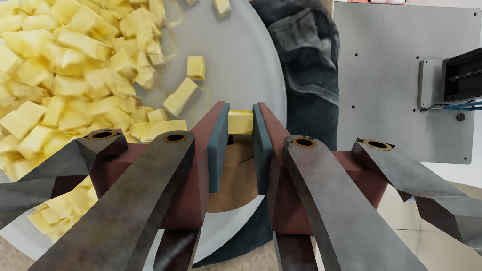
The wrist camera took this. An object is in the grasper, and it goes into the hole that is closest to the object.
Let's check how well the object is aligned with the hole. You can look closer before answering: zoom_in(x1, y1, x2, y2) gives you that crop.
zoom_in(170, 70, 310, 210)
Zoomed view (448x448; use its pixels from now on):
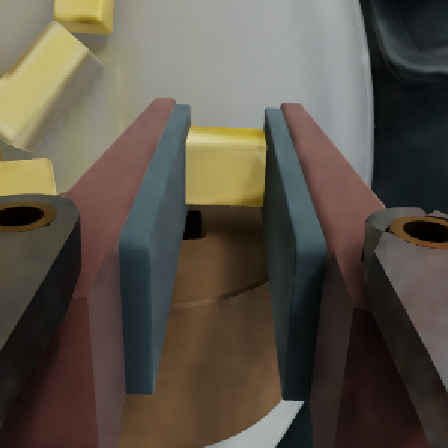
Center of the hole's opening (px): (152, 226)
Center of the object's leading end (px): (219, 194)
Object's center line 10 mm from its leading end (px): (223, 144)
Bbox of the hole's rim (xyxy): [96, 209, 206, 244]
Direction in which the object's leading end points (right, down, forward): [-0.08, 0.93, 0.37]
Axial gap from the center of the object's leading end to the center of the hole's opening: 8.4 mm
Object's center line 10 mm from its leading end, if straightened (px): (218, 144)
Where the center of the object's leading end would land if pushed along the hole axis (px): (219, 233)
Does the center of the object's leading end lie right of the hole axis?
Yes
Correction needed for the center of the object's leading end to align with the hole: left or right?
Left
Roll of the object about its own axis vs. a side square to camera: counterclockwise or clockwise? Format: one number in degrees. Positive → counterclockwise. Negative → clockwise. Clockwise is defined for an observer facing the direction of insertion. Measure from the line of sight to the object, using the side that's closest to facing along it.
7
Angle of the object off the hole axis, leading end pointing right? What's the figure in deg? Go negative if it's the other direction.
-5
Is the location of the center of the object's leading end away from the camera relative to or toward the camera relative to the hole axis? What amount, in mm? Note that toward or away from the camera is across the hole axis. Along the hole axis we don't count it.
4.8 mm toward
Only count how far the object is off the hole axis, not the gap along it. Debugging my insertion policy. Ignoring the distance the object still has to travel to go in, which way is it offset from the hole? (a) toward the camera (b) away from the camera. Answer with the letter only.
a
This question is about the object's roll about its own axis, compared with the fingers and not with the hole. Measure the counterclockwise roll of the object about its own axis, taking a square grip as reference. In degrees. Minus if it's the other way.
7
